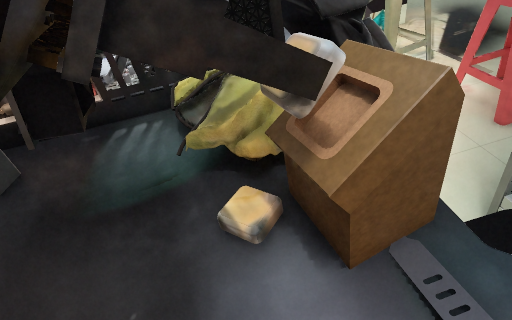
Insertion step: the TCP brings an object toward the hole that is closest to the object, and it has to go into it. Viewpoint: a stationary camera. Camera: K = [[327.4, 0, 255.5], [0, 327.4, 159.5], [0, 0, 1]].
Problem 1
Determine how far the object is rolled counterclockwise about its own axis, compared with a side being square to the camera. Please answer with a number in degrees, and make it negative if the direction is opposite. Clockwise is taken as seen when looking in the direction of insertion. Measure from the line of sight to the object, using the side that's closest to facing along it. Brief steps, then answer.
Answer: Across its leading end, its midline runs from (286, 110) to (329, 48)
Square to the camera, that would run from (285, 109) to (331, 49)
So it's rolled about 6° counterclockwise
Answer: 6
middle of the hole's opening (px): (333, 108)
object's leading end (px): (307, 80)
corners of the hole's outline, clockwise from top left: (337, 70), (385, 90), (327, 152), (291, 123)
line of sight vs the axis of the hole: 51°
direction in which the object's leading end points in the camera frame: [0.75, 0.38, 0.55]
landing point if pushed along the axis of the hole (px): (331, 107)
